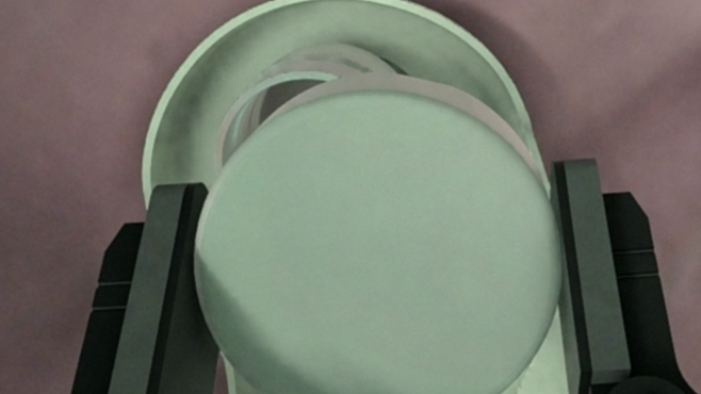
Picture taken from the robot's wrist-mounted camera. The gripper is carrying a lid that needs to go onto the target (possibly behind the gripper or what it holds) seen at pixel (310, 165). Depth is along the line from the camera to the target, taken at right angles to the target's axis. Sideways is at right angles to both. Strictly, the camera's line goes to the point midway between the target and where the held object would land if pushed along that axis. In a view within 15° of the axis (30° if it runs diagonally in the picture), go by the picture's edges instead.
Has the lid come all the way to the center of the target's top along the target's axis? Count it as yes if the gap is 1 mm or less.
No
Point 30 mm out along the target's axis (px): (286,201)
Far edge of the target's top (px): (273,247)
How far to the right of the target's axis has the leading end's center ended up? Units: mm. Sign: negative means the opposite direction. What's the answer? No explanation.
20
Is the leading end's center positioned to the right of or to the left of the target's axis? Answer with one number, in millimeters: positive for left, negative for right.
-20
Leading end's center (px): (387,233)
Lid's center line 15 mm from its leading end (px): (380,265)
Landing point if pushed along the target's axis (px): (408,147)
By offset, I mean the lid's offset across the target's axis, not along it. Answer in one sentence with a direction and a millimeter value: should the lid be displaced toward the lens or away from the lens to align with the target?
It should be displaced 14 mm away from the lens.
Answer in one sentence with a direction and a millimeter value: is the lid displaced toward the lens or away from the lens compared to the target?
It is displaced 14 mm toward the lens.
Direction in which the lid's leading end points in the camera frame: [-0.03, -0.25, 0.97]
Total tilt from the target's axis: 0°
